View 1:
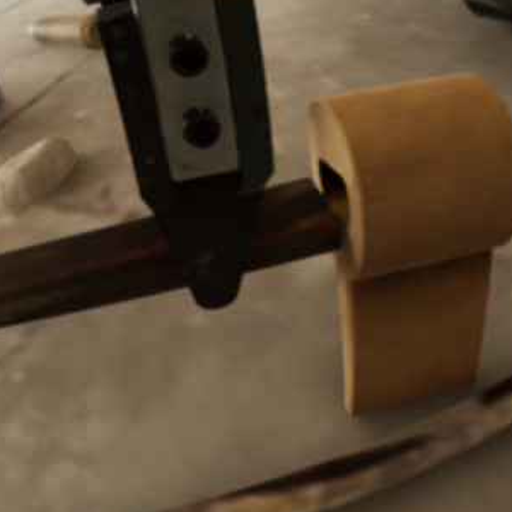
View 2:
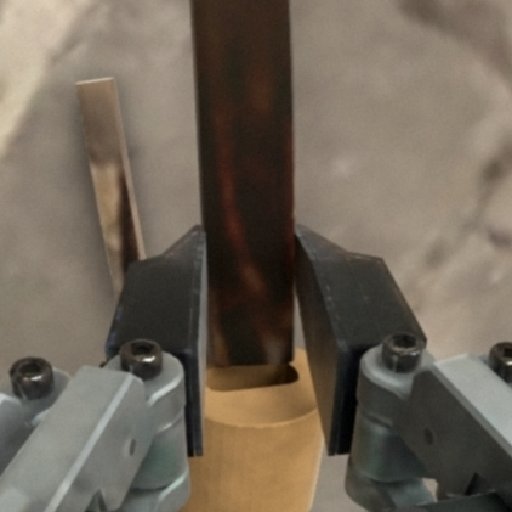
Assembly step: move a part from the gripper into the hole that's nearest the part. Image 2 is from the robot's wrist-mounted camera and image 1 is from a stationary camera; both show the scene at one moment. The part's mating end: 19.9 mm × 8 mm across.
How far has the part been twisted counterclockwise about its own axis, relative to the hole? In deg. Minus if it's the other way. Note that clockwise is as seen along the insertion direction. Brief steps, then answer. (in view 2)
Across its leading end, its midline runs from (208, 357) to (294, 354)
Matched to the hole, that would run from (209, 364) to (292, 348)
So it's rolled about 15° clockwise
=> -15

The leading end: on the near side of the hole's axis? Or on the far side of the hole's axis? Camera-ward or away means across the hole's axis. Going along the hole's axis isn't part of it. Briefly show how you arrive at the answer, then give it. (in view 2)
View 2: leading end at (251, 356), hole at (251, 376)
View 1: leading end at (324, 211), hole at (333, 190)
Let g be the gap along the axis, d the offset away from view 2's camera, and s the offset to the right in view 2
s ≈ -0.2 mm
In view 2 it looks 4.6 mm out along the axis: 0.84 g + 0.54 d = 4.6
In view 1 it looks 3.9 mm across the axis (down is positive): 0.78 d - 0.62 s = 3.9
Solving: g = 2.4 mm, d = 4.8 mm
=> far side

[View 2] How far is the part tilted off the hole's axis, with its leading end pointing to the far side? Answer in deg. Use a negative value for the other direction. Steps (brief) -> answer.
If it were straight, the part would be seen about 59° from end-on
It's seen about 58° from end-on
Its back end leans 59 - 58 = 1° to the near side, so its leading end points to the far side
=> +1

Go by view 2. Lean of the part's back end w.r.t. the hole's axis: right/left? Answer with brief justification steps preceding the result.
Leading end at (251, 356)
50 mm back along its center line: (246, 142)
If it were straight, that would be at (267, 141)
The difference has a component of 20.2 px left
At about 4.91 px/mm, that's 20.2 / 4.91 = 4.1 mm
Its back end leans asin(4.1 / 50) = 5° that way, so its leading end points right
=> left

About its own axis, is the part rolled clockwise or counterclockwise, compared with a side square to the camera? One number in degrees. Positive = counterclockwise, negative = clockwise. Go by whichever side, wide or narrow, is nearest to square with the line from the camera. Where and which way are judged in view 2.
+2

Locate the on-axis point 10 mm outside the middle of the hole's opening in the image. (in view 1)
(287, 199)

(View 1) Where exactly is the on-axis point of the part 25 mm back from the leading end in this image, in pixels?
(210, 239)

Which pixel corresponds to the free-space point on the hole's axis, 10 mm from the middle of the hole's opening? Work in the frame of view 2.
(254, 337)

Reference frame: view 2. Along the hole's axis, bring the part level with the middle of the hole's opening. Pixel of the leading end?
(251, 365)

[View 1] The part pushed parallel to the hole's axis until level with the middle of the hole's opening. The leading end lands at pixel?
(334, 209)

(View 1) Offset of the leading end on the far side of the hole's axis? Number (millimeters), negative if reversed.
+2.9

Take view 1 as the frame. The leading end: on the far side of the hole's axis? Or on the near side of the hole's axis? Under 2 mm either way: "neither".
far side
